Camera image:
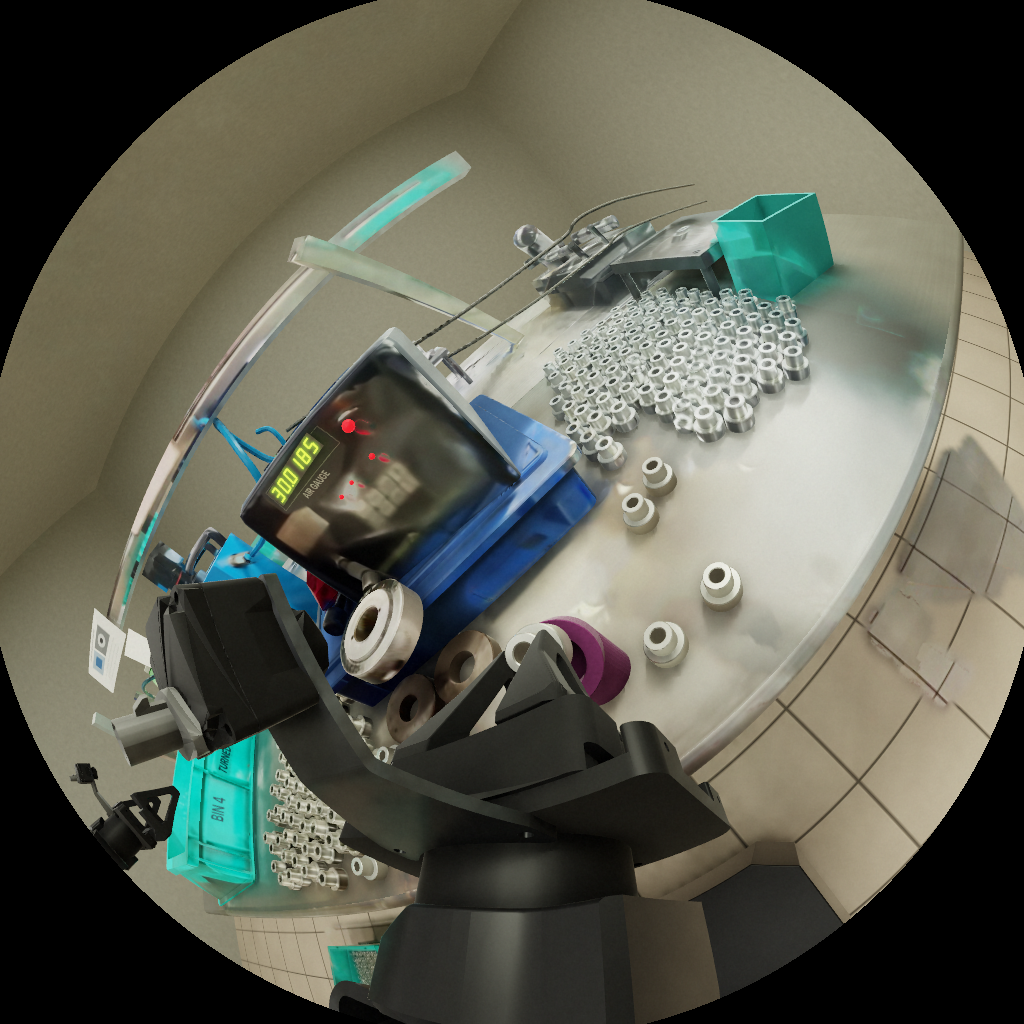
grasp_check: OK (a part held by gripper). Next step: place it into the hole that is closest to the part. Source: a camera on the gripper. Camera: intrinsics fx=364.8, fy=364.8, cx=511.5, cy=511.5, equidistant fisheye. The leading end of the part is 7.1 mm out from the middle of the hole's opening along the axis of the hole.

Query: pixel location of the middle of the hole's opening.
(556, 665)

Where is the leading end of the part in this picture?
(545, 651)

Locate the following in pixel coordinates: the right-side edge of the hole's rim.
(586, 665)

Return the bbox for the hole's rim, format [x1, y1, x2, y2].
[526, 636, 586, 693]

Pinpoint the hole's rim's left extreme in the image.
(526, 664)

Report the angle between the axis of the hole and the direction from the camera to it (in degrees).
14°

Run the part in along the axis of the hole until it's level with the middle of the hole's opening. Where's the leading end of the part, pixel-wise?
(547, 649)

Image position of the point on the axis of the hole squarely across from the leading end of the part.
(554, 668)

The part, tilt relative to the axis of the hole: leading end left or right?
Right

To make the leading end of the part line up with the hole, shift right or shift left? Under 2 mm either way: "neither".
Right

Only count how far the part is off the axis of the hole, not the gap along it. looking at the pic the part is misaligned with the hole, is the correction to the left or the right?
to the right

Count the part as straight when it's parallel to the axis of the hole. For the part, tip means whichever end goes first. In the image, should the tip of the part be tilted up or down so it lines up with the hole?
up

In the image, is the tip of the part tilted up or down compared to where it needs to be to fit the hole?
down

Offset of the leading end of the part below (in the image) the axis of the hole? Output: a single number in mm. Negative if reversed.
-8.7
